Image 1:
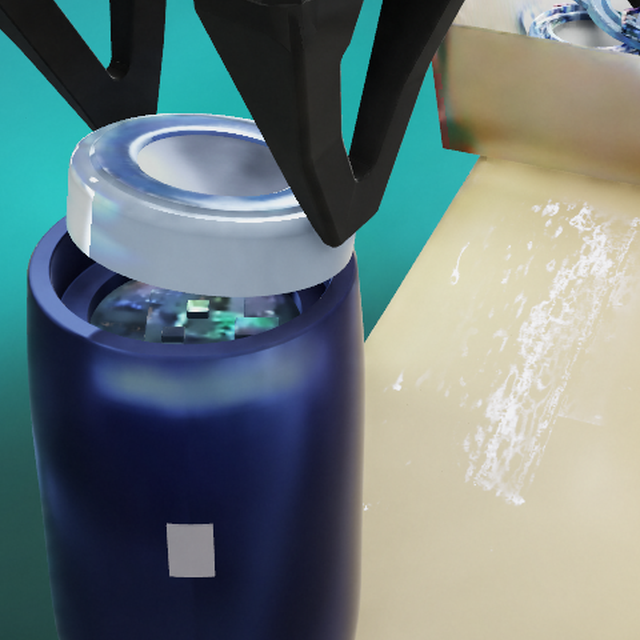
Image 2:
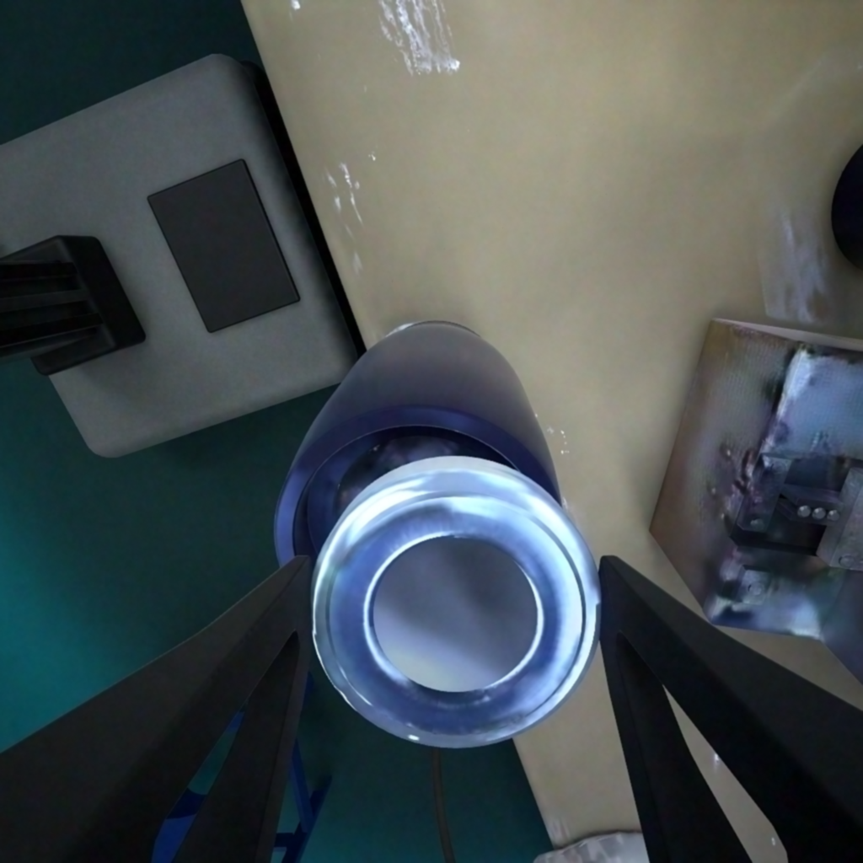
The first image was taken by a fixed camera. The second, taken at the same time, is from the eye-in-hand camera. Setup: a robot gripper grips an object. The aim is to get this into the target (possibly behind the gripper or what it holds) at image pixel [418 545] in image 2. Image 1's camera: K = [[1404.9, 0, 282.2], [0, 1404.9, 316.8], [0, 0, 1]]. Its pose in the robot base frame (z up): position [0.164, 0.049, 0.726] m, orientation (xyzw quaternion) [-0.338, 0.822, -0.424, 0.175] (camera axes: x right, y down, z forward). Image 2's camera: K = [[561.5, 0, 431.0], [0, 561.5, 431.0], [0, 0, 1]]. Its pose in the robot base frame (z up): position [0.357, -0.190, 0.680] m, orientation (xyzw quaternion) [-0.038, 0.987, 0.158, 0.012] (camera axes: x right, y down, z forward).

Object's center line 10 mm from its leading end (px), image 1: (215,184)
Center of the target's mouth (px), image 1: (193,259)
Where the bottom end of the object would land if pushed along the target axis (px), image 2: (453,557)
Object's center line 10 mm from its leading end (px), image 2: (454,606)
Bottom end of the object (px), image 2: (453,586)
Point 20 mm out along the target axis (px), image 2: (413,593)
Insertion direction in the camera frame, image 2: [0.04, -0.31, 0.95]
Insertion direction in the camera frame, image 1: [0.00, 0.81, 0.58]
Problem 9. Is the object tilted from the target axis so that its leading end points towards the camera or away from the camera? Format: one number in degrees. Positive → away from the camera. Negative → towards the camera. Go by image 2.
10
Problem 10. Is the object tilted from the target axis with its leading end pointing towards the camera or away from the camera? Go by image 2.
Away
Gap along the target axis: 1.27 cm
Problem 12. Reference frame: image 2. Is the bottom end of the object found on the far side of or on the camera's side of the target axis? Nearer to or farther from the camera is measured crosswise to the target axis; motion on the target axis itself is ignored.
Far side
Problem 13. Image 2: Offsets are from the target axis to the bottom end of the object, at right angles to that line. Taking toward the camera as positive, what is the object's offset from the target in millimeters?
-2.5 mm
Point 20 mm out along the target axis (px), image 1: (189,179)
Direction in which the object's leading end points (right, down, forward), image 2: [0.02, -0.14, 0.99]
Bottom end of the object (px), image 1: (210,228)
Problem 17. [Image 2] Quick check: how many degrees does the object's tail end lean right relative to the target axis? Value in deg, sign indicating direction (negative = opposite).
0
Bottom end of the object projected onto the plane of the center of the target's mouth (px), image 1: (212,279)
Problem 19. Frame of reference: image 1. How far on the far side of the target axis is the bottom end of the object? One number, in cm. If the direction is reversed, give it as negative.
-0.81
